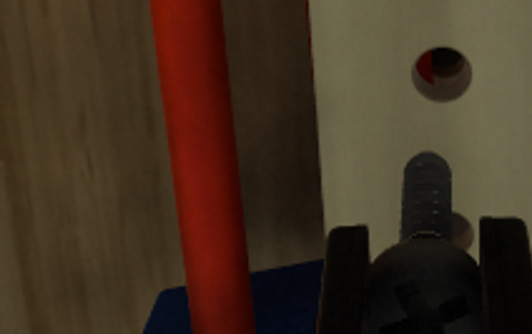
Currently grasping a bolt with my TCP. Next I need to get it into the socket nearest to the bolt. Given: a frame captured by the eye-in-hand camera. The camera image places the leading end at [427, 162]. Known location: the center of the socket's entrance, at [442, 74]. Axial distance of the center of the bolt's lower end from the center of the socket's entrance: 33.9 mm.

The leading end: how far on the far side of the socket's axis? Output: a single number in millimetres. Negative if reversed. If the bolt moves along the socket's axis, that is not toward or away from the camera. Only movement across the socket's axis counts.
4.7
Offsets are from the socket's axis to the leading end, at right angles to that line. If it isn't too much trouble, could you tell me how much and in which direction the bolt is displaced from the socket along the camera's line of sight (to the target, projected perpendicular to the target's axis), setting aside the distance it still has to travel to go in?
4.7 mm away from the camera
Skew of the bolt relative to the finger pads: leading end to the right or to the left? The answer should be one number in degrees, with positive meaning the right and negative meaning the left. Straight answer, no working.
1
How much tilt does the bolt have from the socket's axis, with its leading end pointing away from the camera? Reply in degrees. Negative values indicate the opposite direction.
-3
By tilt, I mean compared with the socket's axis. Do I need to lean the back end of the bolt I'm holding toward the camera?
Yes.
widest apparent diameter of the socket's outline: 56 px
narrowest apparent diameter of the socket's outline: 52 px
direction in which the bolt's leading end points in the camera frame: [0.03, -0.46, 0.89]
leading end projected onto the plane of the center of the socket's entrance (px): [429, 94]
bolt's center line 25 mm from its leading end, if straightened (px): [425, 226]
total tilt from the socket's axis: 3°
